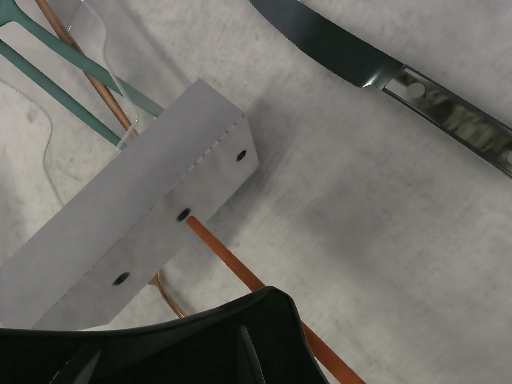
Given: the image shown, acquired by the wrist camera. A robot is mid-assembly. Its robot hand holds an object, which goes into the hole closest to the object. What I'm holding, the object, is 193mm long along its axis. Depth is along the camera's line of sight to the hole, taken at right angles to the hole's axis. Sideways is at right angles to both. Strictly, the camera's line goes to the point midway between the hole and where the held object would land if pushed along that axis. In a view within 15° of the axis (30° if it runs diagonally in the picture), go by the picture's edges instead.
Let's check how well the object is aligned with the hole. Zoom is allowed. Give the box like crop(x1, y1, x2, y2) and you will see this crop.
crop(150, 170, 250, 270)
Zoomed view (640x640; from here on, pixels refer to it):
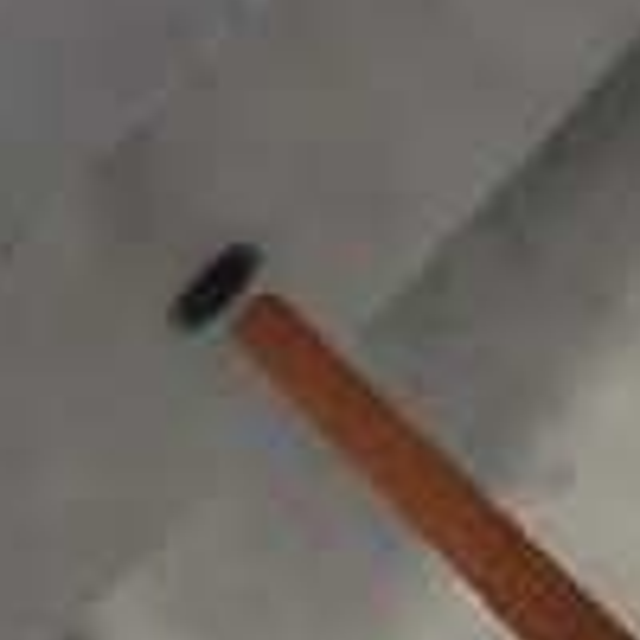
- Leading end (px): [251, 311]
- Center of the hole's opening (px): [215, 288]
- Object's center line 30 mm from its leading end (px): [532, 593]
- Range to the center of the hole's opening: 15.5 cm
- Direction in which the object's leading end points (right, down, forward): [-0.72, -0.63, 0.29]
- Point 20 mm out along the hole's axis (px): [395, 465]
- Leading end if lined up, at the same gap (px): [254, 326]
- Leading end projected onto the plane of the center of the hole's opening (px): [212, 273]

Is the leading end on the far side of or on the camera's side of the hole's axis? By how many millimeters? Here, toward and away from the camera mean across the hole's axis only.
Camera's side, 2.6 mm

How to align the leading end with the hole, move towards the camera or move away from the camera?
Away
